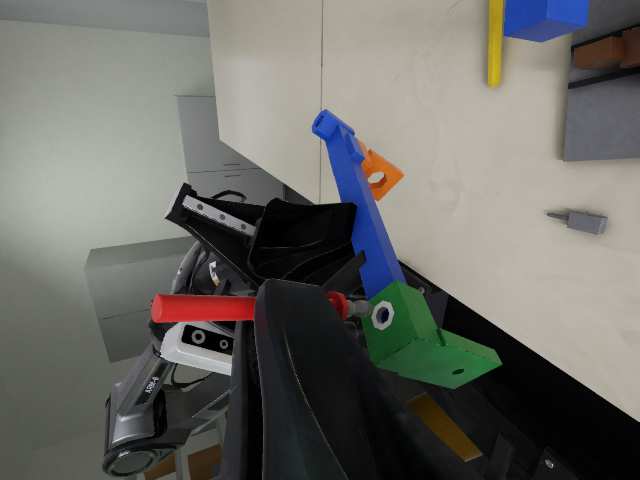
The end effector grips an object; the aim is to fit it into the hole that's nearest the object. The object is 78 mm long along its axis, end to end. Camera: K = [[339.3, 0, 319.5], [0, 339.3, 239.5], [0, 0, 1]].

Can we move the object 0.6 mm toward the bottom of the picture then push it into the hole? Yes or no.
No. Tilt the object's tail end 12.6° toward the top of the picture and 10.5° away from the viewer, pivoting on its leading end. Then make that move, and slide it straight in.

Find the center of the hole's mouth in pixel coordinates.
[382, 315]

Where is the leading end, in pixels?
[370, 308]

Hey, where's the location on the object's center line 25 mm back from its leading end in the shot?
[323, 308]

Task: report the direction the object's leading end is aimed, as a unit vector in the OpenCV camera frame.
[0.72, 0.14, 0.68]

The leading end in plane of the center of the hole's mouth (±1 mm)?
No

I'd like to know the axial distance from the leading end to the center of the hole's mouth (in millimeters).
7.2 mm

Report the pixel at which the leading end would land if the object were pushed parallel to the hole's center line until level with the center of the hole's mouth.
[382, 313]

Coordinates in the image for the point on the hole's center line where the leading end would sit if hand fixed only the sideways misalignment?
[369, 310]

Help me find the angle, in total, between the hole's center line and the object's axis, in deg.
16.4°
